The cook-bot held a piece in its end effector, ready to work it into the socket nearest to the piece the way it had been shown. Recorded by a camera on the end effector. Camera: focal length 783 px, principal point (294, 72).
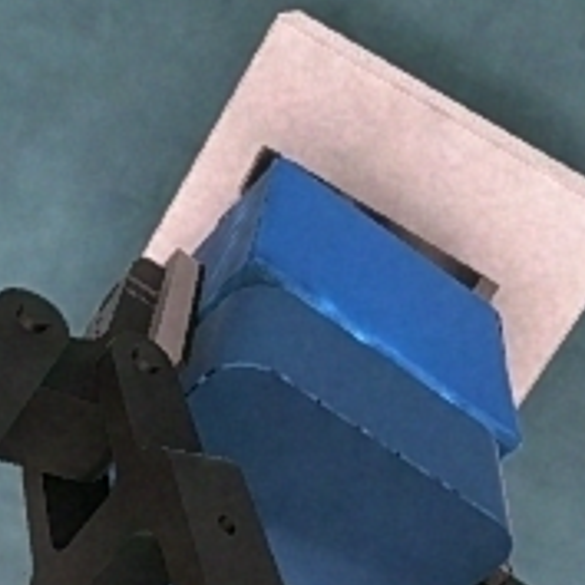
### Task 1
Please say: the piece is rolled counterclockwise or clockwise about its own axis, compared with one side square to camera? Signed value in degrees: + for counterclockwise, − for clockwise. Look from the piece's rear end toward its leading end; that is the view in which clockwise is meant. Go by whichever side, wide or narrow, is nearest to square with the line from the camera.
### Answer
-31.4

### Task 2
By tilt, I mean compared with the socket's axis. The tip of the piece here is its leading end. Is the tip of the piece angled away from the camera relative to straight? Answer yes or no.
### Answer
no

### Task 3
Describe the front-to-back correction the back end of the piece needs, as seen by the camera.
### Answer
Leaning toward the camera

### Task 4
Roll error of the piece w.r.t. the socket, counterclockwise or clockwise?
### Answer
Clockwise

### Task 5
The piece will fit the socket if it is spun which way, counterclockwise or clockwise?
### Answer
counterclockwise

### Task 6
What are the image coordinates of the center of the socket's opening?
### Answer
(312, 324)

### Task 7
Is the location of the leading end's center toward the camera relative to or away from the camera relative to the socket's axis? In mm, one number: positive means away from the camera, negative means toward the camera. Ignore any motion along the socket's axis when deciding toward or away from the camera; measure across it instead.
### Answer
-7.9

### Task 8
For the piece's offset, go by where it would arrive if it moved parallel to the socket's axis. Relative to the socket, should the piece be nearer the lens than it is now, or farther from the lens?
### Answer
Farther

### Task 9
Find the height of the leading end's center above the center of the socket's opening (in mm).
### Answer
15.7

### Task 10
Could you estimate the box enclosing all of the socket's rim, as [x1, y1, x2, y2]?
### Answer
[138, 143, 500, 500]

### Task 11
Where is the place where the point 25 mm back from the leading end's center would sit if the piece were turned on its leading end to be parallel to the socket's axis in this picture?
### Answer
(292, 368)

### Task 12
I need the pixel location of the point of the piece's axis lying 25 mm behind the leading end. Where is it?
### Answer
(295, 400)

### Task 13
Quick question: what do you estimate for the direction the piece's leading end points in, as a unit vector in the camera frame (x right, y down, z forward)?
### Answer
[0.10, -0.38, 0.92]

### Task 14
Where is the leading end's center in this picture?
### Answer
(306, 318)

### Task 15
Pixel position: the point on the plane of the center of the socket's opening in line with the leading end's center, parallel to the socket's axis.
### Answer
(313, 293)
